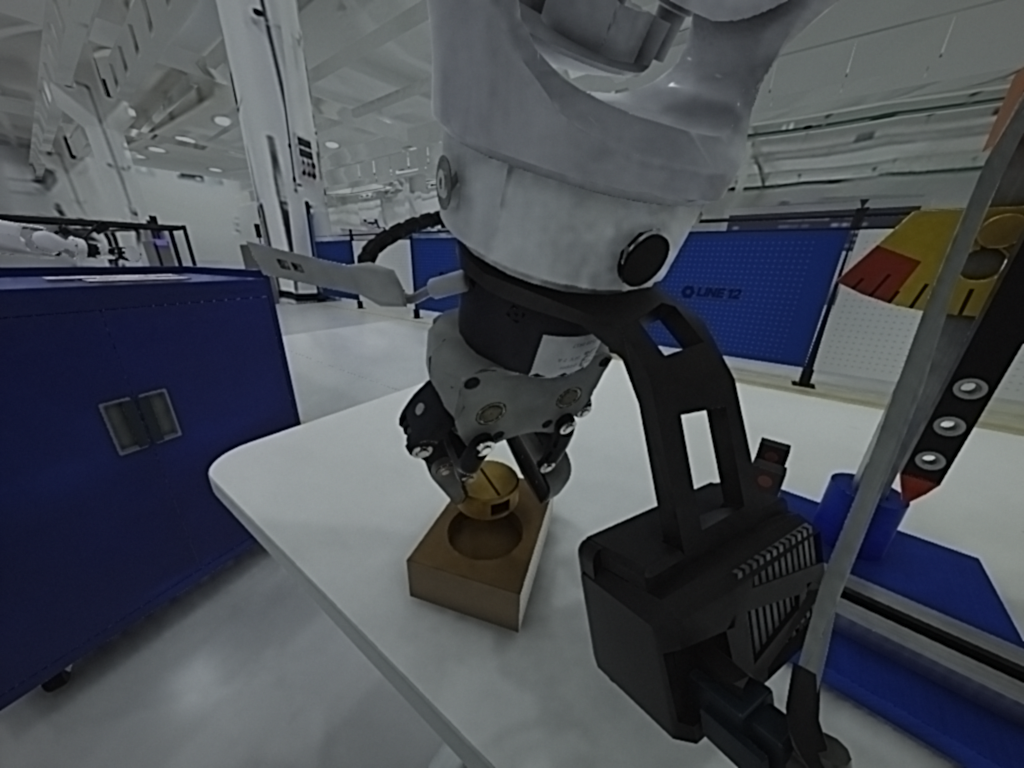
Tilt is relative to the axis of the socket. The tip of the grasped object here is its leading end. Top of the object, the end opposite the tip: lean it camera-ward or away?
Away
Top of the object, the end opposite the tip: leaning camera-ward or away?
Camera-ward
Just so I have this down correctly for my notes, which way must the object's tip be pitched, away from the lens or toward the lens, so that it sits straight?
Toward
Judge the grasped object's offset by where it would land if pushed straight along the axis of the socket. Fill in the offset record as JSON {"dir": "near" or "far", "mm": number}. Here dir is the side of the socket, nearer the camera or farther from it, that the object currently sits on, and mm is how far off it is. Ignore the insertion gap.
{"dir": "far", "mm": 18}
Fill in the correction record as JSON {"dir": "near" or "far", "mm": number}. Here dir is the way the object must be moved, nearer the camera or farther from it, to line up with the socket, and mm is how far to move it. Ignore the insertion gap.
{"dir": "near", "mm": 18}
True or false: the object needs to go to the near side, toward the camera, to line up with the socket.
True
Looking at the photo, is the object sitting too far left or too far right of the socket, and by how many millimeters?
Too far right, 1 mm
